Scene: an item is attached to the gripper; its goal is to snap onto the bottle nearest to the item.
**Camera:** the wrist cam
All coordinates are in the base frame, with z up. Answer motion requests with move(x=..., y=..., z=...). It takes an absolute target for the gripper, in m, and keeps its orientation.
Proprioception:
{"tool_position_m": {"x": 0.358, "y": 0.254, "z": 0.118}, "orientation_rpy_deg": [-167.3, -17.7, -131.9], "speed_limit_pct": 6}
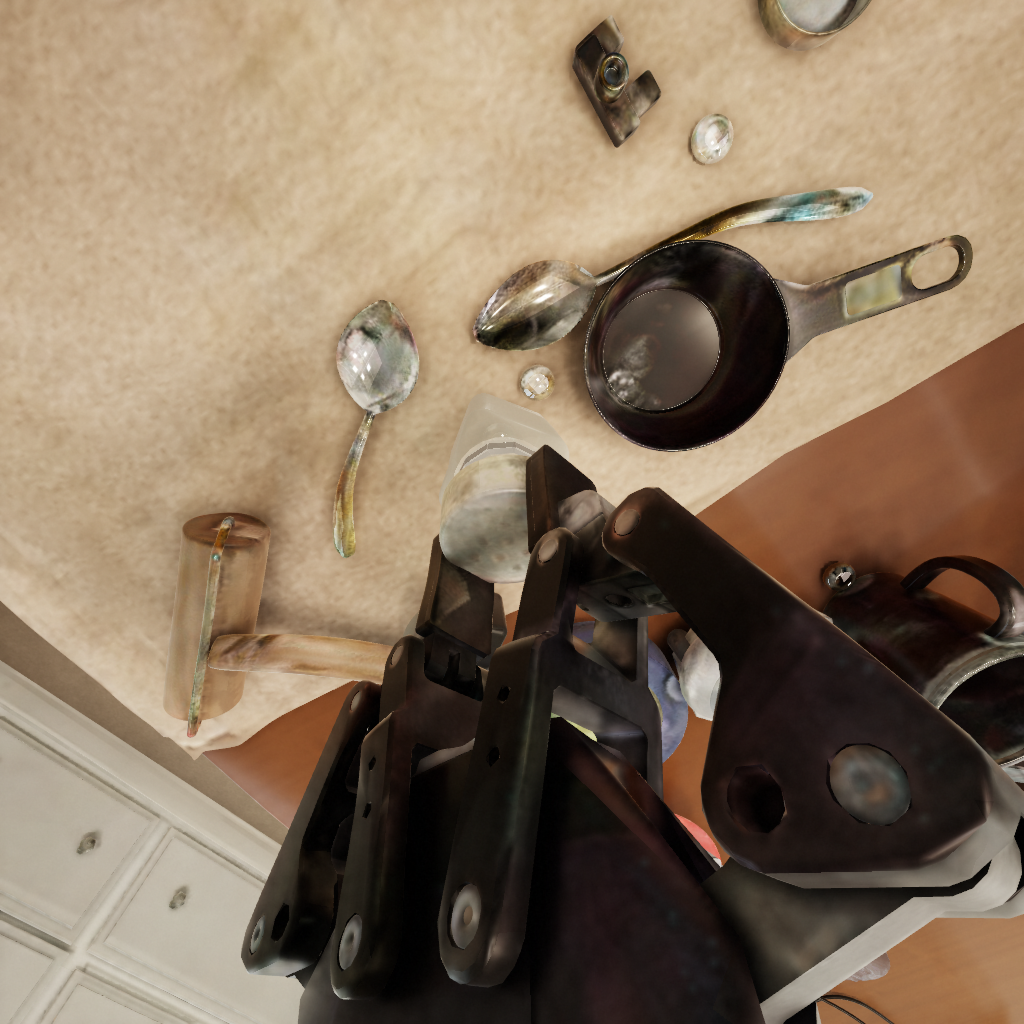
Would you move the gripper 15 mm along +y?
move(x=0.358, y=0.269, z=0.118)
